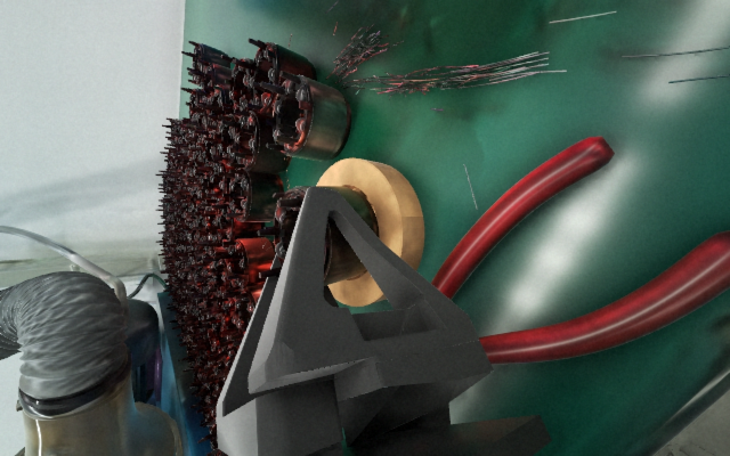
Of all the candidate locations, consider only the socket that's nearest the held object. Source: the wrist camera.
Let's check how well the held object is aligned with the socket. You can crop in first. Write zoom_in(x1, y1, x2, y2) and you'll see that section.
zoom_in(250, 140, 470, 360)
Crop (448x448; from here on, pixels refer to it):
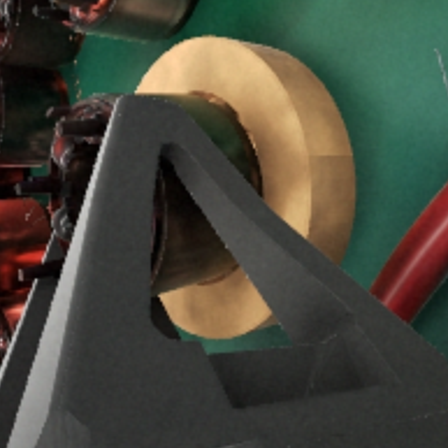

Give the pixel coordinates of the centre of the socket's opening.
(192, 188)

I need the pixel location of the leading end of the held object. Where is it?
(202, 186)

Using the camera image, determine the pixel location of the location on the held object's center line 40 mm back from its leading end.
(62, 205)

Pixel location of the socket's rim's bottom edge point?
(197, 284)

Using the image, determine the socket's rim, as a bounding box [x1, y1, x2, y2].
[139, 90, 261, 285]

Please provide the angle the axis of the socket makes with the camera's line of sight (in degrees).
51.3°

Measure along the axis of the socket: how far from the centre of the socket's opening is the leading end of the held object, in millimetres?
2.8 mm

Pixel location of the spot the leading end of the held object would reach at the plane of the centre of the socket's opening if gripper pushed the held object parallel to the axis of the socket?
(210, 185)

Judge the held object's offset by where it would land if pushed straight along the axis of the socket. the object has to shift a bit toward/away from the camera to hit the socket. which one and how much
away, 7.5 mm

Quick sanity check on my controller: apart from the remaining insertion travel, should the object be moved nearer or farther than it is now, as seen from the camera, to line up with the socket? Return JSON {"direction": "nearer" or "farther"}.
{"direction": "farther"}

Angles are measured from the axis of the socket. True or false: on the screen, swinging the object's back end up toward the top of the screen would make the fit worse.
False

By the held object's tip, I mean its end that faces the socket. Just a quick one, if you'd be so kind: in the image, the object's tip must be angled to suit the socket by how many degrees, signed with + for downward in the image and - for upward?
+4.0°
